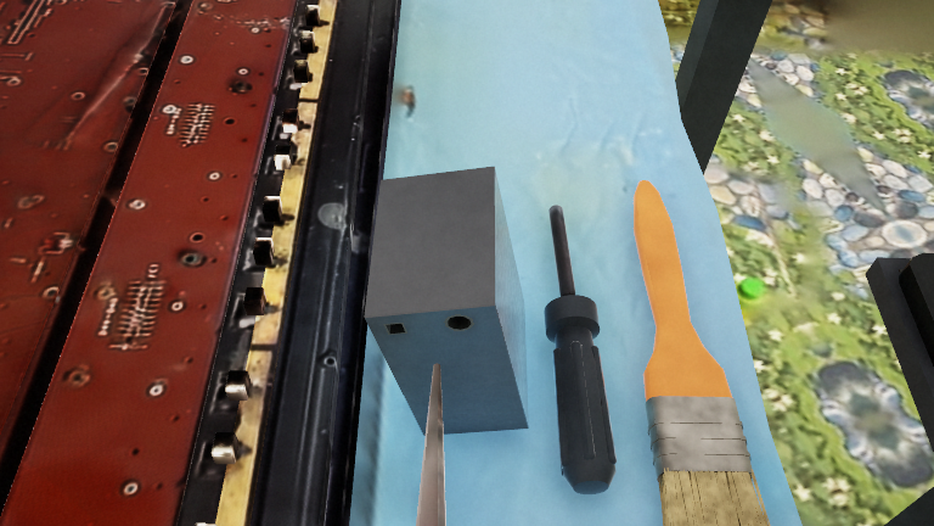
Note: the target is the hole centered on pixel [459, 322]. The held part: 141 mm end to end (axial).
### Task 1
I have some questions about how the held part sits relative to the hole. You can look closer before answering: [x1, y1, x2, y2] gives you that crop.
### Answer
[360, 300, 550, 490]
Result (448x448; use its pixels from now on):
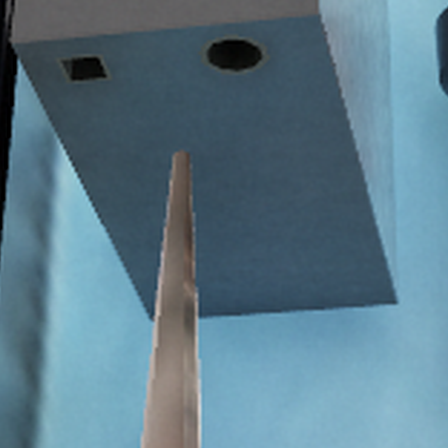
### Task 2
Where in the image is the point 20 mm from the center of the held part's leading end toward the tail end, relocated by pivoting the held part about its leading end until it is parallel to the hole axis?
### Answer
[174, 307]
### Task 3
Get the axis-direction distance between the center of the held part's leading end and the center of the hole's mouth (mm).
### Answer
12.5
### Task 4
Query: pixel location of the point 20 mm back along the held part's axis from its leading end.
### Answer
[177, 287]
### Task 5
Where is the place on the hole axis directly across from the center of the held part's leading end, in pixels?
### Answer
[231, 142]
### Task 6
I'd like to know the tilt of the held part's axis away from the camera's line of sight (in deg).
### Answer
47
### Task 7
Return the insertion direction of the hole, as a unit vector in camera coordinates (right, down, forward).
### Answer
[0.02, -0.78, 0.62]
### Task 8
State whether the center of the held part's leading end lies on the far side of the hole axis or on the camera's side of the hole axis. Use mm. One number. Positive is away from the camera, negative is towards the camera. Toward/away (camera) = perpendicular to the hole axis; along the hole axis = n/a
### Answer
3.5
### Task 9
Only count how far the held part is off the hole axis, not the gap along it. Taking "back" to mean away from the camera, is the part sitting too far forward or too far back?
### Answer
too far back
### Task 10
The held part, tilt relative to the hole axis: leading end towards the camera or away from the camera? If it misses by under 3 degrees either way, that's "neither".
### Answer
away
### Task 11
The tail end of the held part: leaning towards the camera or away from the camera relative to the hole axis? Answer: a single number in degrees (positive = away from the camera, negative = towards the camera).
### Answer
-12
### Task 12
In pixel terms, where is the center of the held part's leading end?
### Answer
[182, 156]
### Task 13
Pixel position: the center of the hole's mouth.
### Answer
[234, 55]
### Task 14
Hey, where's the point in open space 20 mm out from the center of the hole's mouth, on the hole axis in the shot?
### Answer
[230, 197]
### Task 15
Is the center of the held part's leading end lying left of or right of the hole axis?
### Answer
left
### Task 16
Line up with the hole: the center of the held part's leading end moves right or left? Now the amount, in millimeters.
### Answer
5.9 mm right
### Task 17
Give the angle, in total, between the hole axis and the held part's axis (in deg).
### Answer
12
